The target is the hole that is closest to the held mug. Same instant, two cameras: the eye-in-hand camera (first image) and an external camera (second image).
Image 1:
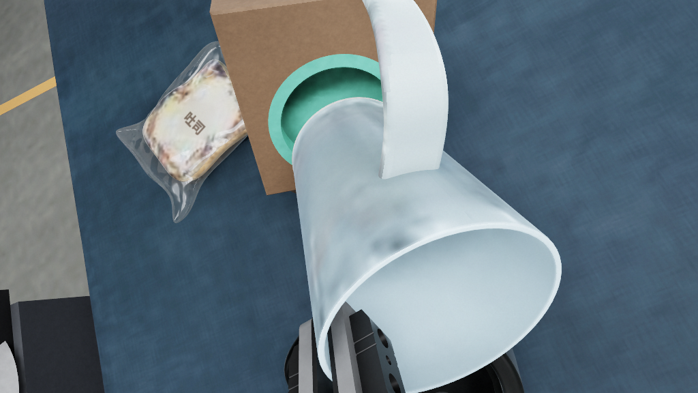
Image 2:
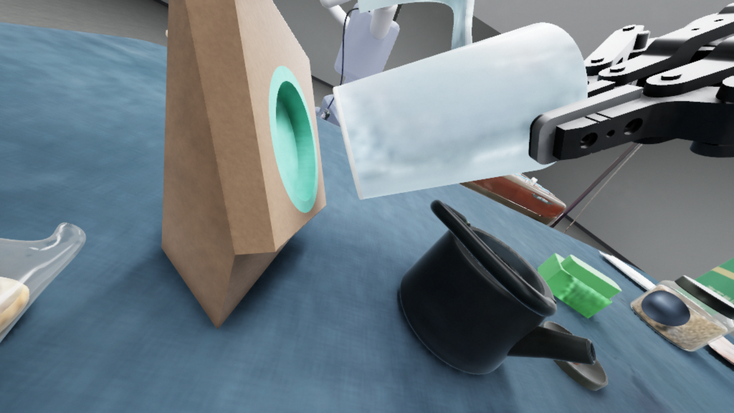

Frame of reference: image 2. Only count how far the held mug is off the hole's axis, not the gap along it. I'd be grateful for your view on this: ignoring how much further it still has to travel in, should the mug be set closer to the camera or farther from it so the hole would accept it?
closer
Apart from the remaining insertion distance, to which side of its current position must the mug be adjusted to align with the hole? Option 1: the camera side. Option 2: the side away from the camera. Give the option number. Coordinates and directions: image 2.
1
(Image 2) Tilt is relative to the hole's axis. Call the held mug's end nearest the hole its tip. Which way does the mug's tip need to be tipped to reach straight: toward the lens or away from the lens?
Away from the lens, by 4°.
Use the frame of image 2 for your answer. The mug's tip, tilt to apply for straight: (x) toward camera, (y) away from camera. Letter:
y
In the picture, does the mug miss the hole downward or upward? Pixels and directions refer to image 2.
It misses downward in the picture.
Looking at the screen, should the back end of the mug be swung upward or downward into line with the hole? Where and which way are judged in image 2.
downward
